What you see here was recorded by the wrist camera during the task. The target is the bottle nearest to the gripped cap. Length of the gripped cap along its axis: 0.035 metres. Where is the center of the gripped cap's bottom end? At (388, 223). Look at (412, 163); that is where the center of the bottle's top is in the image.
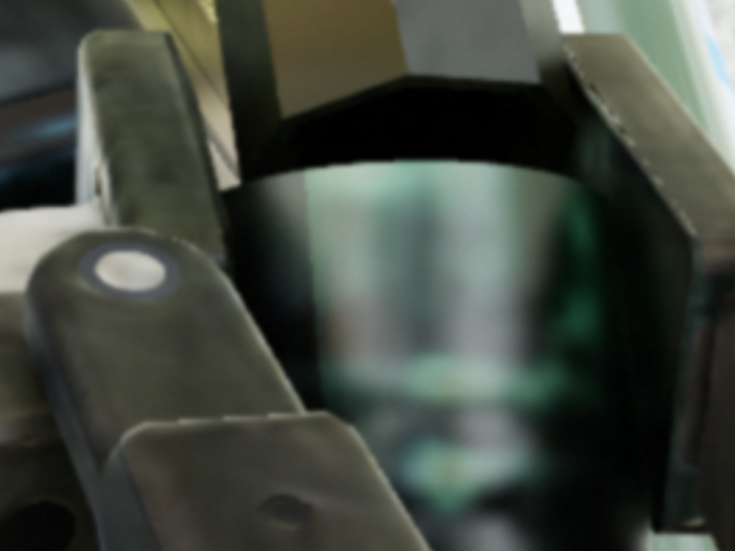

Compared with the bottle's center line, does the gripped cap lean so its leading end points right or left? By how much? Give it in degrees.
Right, 6 deg
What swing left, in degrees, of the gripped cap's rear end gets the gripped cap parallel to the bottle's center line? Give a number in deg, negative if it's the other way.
-6
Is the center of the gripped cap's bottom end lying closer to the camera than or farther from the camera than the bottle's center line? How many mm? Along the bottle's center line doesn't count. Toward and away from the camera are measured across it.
Closer, 2.2 mm
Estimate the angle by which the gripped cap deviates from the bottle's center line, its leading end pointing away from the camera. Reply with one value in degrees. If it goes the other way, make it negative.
-12
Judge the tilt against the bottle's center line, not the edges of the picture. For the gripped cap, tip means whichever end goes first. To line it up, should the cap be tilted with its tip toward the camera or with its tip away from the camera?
Tilt it 12° with its tip away from the camera.
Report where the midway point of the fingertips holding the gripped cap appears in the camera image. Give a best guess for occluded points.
(344, 145)
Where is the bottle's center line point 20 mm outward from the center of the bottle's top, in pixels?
(464, 417)
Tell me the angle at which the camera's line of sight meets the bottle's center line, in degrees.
61 deg
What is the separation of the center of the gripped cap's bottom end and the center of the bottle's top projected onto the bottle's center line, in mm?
5.7 mm
